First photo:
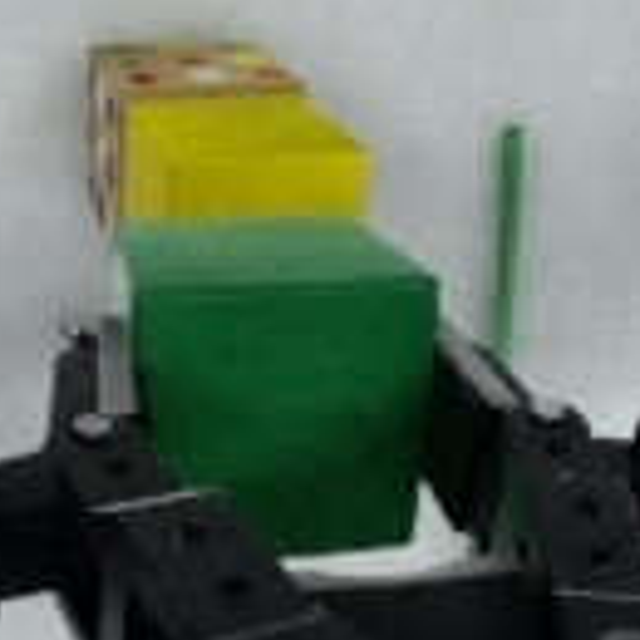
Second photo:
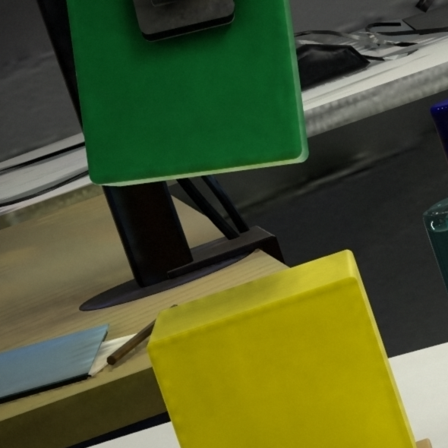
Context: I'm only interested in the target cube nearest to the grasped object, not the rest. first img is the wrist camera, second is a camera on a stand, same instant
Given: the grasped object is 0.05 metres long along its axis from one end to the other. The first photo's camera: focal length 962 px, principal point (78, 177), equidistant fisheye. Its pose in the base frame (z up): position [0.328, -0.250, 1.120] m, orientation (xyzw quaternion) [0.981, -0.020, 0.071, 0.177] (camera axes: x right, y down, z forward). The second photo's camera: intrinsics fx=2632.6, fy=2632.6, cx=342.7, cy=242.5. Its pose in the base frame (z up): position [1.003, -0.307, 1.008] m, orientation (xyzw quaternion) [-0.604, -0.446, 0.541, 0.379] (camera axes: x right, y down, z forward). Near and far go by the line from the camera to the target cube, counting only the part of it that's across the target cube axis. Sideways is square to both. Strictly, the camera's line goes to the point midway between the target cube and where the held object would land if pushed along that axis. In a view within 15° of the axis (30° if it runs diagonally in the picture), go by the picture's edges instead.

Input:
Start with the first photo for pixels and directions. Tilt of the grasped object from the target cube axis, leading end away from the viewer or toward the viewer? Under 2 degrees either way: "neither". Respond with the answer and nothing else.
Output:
Away

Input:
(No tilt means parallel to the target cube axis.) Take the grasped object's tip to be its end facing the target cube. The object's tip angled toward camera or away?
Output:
away

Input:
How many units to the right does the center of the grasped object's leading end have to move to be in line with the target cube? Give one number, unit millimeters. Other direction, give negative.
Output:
15.4

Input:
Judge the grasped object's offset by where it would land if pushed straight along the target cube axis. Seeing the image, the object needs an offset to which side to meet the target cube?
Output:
The right
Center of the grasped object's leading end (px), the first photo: (233, 332)
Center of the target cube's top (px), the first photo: (267, 256)
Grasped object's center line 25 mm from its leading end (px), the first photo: (257, 375)
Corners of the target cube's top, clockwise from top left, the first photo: (166, 162), (372, 150), (351, 336), (162, 358)
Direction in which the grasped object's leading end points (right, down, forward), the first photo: [-0.02, -0.16, 0.99]
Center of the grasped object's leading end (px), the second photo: (204, 173)
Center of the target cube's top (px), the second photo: (251, 294)
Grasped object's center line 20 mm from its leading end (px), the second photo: (193, 89)
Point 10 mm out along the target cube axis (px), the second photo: (237, 253)
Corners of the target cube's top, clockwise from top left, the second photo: (155, 311), (351, 246), (356, 275), (143, 346)
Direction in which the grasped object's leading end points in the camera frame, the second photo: [0.13, 0.99, 0.01]
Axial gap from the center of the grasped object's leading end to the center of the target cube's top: 28.6 mm
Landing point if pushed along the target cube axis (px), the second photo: (242, 287)
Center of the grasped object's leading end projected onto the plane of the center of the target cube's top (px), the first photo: (198, 272)

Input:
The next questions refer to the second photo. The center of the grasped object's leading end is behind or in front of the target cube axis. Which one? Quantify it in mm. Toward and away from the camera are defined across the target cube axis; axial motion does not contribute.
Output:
Behind, 16.9 mm

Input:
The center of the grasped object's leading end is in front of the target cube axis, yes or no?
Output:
No
